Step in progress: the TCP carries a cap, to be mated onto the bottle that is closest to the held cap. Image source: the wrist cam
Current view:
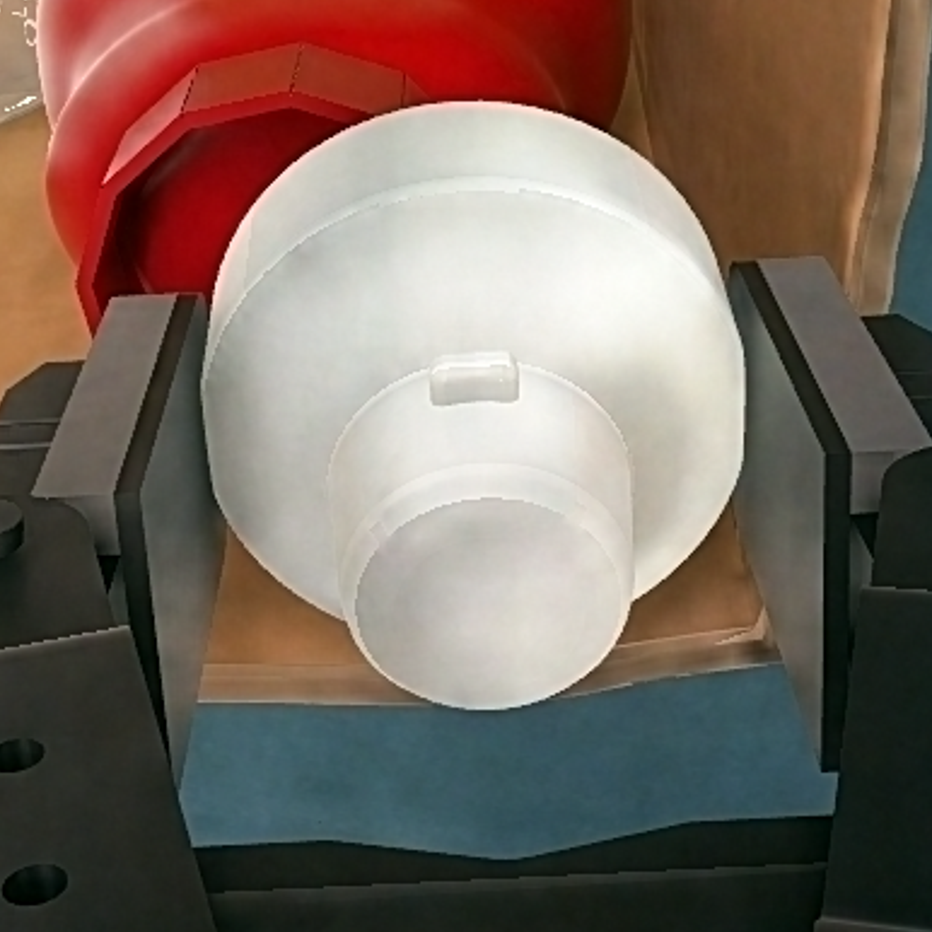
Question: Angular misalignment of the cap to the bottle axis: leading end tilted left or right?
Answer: Left

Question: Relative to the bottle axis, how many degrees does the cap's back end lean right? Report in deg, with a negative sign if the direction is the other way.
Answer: +2

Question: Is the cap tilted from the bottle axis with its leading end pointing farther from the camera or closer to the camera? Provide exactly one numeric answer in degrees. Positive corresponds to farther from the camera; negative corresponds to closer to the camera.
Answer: -5

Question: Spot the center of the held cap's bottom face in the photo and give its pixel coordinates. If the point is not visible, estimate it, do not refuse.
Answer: (467, 332)

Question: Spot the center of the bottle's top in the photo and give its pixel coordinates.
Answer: (288, 293)

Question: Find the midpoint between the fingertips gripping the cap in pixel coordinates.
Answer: (474, 421)

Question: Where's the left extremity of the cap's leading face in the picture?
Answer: (211, 316)

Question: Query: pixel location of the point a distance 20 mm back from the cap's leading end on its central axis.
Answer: (478, 472)

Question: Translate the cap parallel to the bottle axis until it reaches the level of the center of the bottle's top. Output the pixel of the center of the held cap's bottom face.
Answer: (467, 301)

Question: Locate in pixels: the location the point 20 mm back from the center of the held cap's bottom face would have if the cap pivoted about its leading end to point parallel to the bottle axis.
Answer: (470, 449)
